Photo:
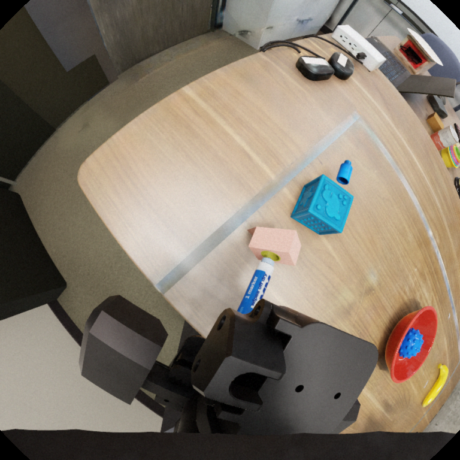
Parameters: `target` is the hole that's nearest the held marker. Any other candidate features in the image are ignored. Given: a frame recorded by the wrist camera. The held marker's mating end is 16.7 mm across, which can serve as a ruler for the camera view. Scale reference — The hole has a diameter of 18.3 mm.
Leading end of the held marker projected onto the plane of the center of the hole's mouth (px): [270, 255]
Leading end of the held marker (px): [269, 257]

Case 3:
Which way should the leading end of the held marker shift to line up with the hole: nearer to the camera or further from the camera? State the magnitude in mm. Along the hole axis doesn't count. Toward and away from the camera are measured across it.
Unclear from this view: somewhere between 4 mm nearer and 8 mm further. I'd look again from closer, or from another side.
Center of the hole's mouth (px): [270, 256]
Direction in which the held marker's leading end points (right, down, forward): [0.42, -0.80, 0.43]
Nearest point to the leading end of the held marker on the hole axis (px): [269, 258]
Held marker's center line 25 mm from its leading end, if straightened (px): [261, 280]

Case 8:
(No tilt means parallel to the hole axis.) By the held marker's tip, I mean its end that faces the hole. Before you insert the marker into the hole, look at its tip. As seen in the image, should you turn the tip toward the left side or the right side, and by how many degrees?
The left side, 2 degrees

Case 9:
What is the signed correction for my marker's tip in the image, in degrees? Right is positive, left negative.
-2°
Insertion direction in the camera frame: [0.39, -0.82, 0.43]
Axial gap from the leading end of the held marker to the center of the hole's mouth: 3 mm
